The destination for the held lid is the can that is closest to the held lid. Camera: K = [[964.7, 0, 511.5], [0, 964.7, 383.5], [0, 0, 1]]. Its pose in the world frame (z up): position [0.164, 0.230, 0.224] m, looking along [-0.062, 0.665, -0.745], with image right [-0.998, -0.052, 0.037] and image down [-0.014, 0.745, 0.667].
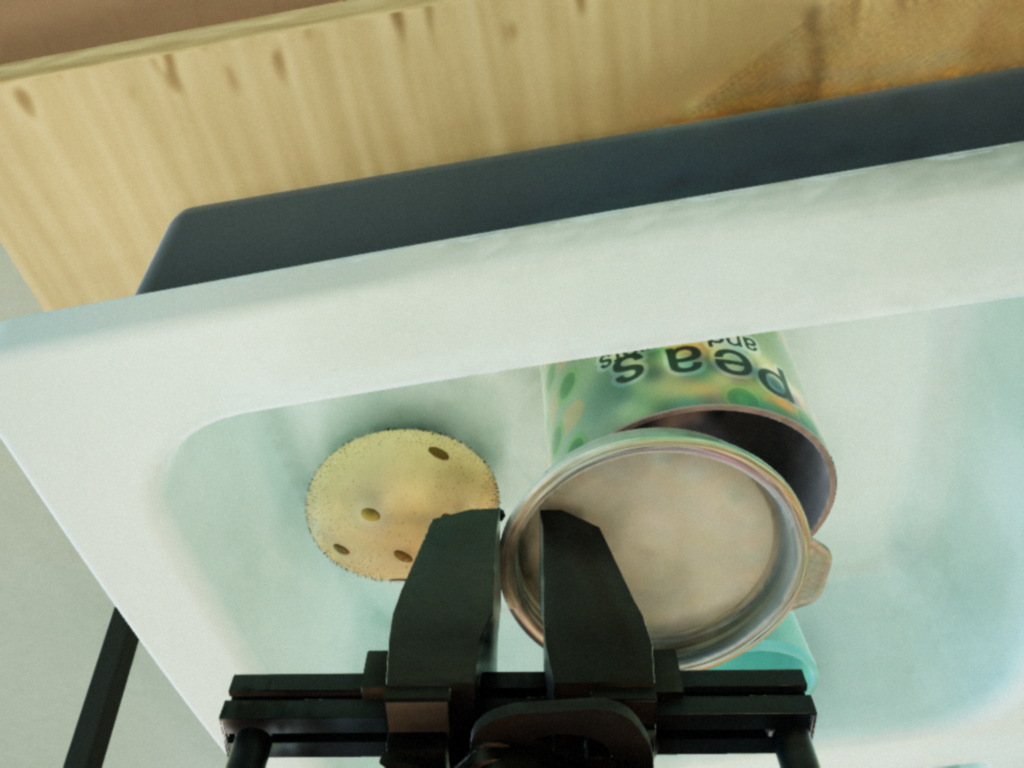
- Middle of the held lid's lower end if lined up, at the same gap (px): [701, 538]
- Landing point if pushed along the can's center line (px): [643, 509]
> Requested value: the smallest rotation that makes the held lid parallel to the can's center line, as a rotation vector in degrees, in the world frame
[-12, -3, 0]
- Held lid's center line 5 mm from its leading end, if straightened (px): [652, 559]
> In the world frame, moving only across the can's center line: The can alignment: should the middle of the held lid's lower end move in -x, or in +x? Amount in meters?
-x, 0.011 m
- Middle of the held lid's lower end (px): [648, 540]
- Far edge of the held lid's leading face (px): [670, 637]
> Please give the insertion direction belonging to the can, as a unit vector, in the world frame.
[0.00, 0.00, -1.00]
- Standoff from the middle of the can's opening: 0.009 m
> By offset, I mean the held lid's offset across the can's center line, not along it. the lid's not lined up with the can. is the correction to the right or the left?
to the right
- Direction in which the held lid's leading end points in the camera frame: [0.00, -0.50, 0.87]
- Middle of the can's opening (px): [694, 508]
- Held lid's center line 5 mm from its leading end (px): [651, 555]
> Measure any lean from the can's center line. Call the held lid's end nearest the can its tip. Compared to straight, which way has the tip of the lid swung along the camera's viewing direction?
Away from the camera
